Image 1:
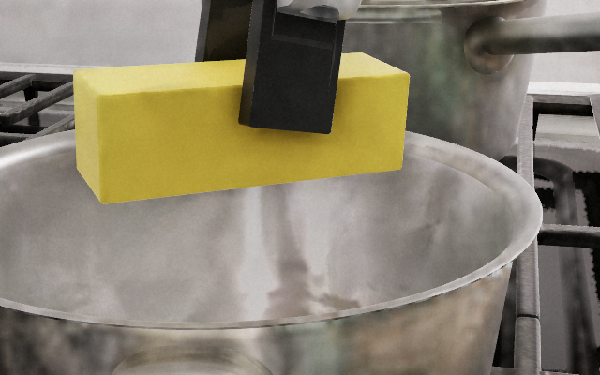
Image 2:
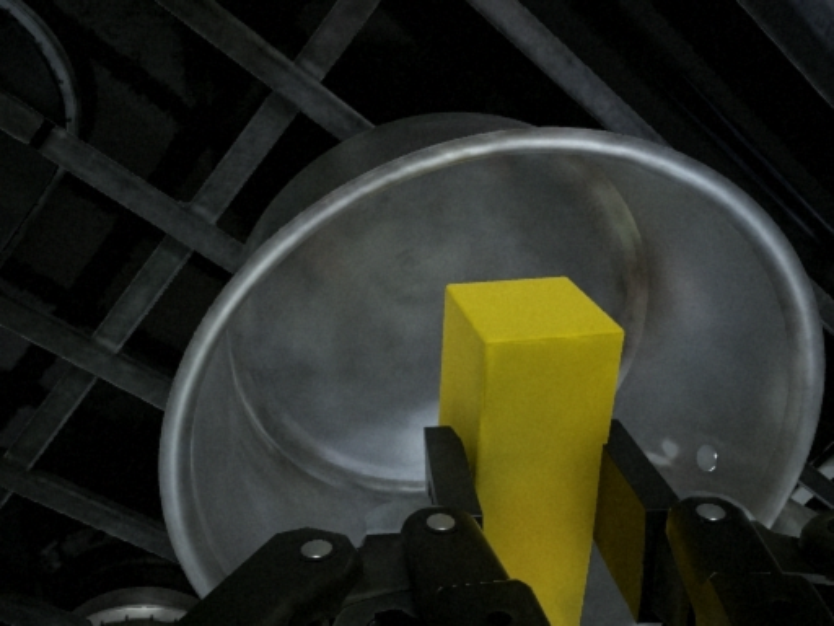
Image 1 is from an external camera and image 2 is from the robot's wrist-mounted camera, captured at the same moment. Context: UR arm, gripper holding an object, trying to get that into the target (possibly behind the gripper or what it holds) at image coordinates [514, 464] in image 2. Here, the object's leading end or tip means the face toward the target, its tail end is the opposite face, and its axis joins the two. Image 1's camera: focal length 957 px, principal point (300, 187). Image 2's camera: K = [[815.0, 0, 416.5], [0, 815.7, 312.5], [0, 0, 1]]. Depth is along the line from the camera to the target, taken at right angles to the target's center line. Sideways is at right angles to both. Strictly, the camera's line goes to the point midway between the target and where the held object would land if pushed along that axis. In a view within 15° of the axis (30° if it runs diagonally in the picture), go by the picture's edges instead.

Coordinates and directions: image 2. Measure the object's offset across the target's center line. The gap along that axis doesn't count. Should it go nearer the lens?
No

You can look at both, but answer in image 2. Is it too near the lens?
Yes

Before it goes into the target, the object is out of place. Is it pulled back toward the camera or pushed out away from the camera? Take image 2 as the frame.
Pulled back

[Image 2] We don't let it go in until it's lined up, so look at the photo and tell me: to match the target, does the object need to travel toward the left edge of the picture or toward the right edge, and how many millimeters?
Toward the right edge, 2.8 mm

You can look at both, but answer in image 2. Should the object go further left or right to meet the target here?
right

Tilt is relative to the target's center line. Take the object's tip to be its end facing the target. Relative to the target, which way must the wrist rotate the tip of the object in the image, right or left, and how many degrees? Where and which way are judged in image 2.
Right, 3.6 degrees

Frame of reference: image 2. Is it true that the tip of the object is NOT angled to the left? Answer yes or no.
no
